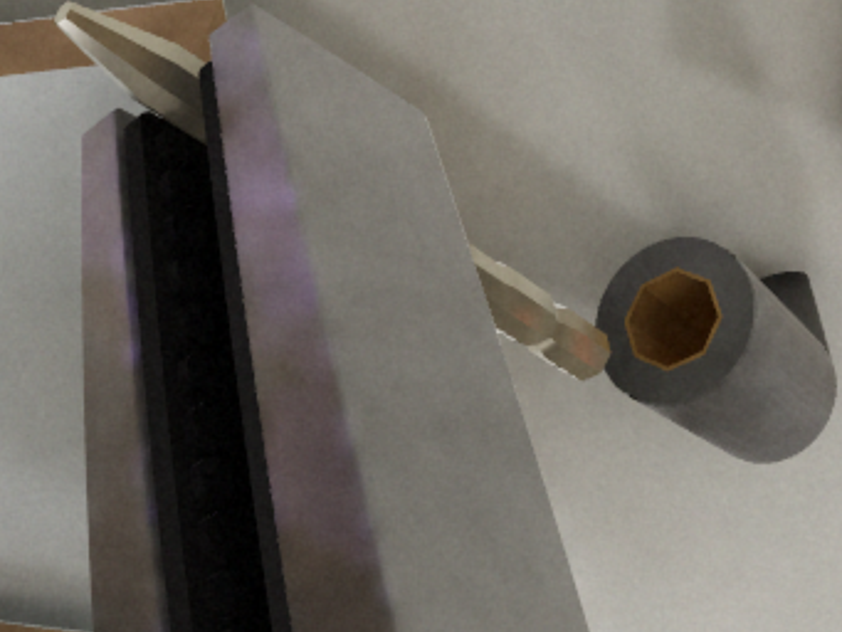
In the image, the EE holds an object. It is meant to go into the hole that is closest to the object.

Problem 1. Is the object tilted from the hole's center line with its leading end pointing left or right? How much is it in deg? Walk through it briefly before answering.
Leading end at (586, 354)
50 mm back along its center line: (280, 153)
If it were straight, that would be at (300, 183)
The difference has a component of 24.7 px left
At about 10.06 px/mm, that's 24.7 / 10.06 = 2.5 mm
Its tail end leans asin(2.5 / 50) = 3° that way, so its leading end points right
Answer: 3° right
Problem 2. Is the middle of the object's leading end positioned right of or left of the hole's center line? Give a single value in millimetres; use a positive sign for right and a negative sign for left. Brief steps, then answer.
Leading end at (586, 354), hole at (672, 318)
Gap along the axis ≈ 13.1 mm
Pushed straight in, it lands at (634, 383)
Its miss has a component of 45.7 px left
Scale that way ≈ 7.59 px/mm
Offset = 45.7 / 7.59 = 6.0 mm
Answer: -6.0
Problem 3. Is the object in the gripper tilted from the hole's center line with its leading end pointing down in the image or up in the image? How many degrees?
4° down
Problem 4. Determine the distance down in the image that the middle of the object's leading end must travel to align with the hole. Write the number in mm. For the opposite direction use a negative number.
-6.9
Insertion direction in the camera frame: [0.63, 0.36, 0.69]
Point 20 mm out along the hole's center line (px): (601, 264)
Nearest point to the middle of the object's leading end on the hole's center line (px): (627, 284)
